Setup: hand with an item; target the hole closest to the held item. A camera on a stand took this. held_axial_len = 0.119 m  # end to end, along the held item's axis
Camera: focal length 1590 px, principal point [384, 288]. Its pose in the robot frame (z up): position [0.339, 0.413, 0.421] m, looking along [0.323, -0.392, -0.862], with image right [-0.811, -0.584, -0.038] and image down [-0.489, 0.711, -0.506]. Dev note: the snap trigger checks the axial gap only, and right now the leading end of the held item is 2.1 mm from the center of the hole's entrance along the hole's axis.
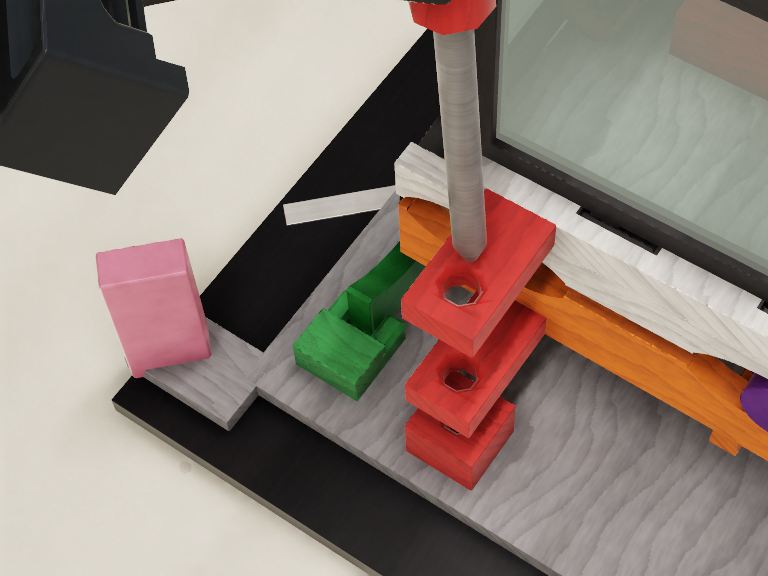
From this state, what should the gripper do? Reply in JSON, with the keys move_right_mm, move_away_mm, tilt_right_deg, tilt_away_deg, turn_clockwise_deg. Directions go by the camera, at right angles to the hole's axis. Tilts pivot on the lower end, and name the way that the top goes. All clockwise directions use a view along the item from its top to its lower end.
{"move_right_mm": -1.9, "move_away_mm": -6.5, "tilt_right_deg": 3, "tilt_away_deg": -4, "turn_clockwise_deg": 0}
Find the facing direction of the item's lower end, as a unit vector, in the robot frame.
[-0.08, 0.03, -1.00]
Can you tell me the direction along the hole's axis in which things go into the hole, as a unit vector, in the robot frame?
[0.00, 0.00, -1.00]
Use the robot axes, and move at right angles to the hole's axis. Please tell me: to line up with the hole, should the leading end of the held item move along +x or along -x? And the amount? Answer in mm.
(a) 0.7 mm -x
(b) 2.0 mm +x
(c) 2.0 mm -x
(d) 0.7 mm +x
c
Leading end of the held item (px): [470, 256]
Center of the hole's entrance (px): [462, 285]
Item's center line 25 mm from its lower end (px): [465, 191]
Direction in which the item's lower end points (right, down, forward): [0.09, 0.57, 0.82]
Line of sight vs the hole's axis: 31°
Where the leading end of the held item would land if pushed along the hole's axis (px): [470, 261]
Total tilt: 5°
